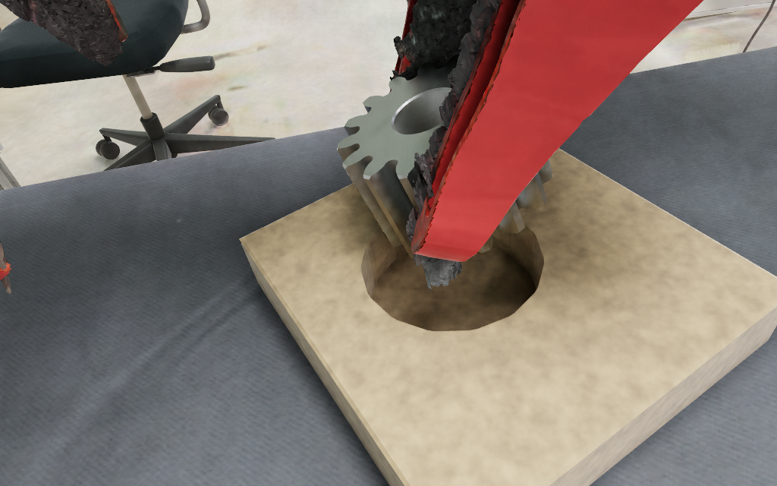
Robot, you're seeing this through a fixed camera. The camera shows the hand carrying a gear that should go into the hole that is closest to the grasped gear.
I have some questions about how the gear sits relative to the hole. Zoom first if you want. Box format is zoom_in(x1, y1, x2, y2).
zoom_in(280, 30, 670, 420)
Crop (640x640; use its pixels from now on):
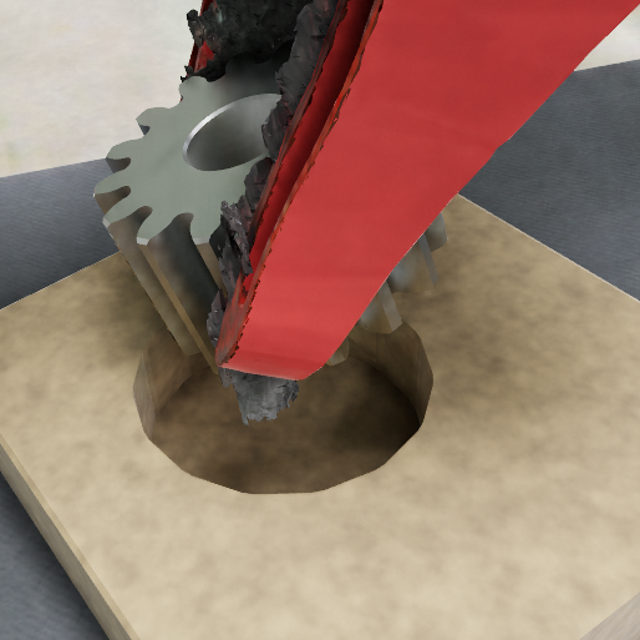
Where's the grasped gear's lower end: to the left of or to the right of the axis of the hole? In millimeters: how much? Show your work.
Bottom at (301, 271), hole at (279, 374)
Gap along the axis ≈ 8.8 mm
Pushed straight in, it lands at (303, 315)
Its miss has a component of 26.7 px right
Scale that way ≈ 6.78 px/mm
Offset = 26.7 / 6.78 = 3.9 mm
Answer: 3.9 mm right
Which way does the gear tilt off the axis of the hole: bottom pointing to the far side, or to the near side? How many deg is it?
0 degrees
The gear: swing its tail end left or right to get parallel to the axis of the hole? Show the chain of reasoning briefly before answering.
Bottom at (301, 271)
20 mm back along its center line: (252, 163)
If it were straight, that would be at (296, 154)
The difference has a component of 44.6 px left
At about 7.64 px/mm, that's 44.6 / 7.64 = 5.8 mm
Its tail end leans asin(5.8 / 20) = 17° that way, so its bottom points right
Answer: Right
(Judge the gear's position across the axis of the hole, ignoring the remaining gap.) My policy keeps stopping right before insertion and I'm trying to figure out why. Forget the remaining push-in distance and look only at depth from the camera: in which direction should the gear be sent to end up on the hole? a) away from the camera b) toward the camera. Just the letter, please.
b
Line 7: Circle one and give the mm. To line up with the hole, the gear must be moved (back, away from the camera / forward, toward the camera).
Forward, toward the camera, 12.1 mm
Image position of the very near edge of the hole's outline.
(284, 495)
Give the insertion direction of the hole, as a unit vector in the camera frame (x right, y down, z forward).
[0.12, 0.71, 0.70]
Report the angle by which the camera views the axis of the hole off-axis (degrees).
44
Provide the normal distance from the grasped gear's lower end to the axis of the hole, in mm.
12.7
